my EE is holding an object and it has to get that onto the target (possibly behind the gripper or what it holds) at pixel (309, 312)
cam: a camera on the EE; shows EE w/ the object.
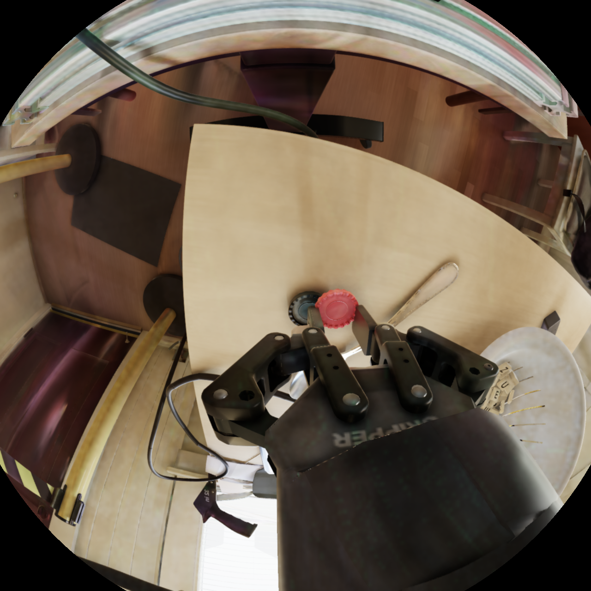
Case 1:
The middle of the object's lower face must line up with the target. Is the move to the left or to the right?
left
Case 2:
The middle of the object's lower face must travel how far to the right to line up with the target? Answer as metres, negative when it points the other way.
-0.0203
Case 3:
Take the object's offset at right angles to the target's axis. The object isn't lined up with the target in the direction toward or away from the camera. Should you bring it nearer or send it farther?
Farther
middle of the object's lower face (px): [336, 307]
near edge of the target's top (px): [304, 295]
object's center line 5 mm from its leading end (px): [337, 311]
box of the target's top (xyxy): [288, 294, 329, 328]
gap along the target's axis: 0.0075 m
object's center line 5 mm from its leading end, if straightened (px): [337, 311]
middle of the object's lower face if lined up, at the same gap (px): [310, 318]
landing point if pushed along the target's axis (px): [334, 302]
